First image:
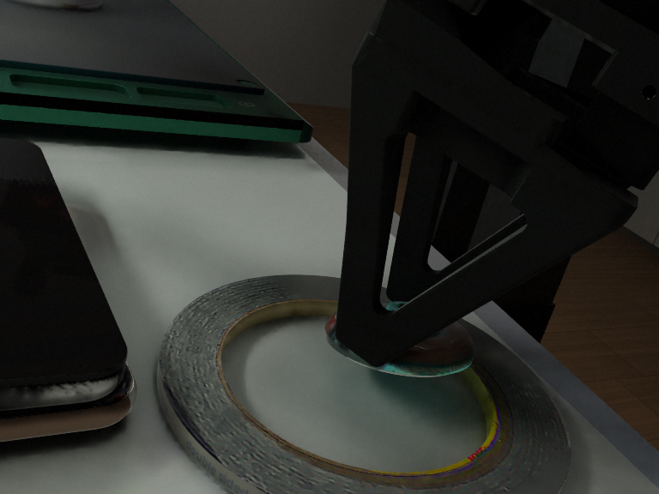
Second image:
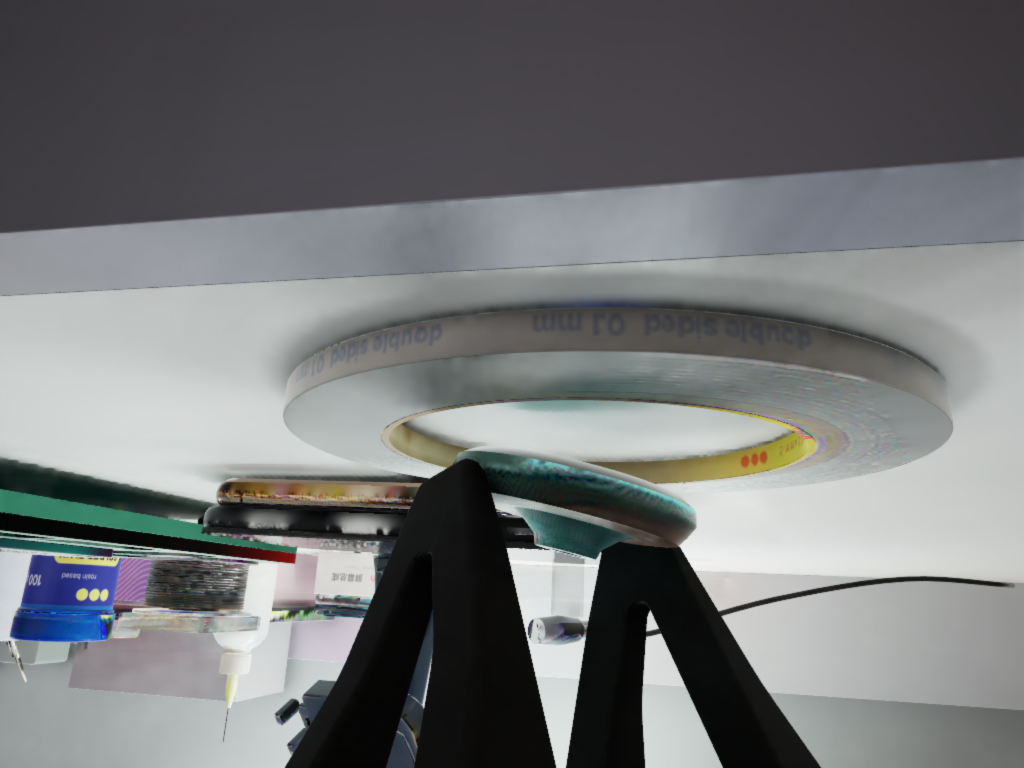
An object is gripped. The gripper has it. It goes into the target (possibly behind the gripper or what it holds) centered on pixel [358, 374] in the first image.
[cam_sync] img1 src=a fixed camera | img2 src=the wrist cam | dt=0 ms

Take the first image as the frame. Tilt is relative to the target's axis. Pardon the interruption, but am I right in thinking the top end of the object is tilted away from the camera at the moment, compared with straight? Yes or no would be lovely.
Yes

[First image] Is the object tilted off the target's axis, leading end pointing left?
no

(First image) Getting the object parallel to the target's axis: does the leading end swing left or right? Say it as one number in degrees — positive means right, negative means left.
-7

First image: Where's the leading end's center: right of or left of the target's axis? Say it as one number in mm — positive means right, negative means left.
8.7

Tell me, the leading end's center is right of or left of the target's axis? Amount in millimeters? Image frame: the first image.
right, 8.7 mm

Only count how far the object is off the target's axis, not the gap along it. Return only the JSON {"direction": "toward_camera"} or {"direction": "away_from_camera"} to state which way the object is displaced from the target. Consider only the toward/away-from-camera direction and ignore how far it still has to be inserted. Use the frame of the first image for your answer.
{"direction": "away_from_camera"}
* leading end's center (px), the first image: (397, 350)
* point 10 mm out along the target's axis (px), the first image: (367, 345)
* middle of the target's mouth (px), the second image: (591, 453)
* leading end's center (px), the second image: (577, 474)
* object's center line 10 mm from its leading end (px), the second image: (564, 529)
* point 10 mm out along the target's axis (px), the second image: (591, 504)
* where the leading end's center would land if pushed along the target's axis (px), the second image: (577, 440)
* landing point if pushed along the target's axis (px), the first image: (391, 368)
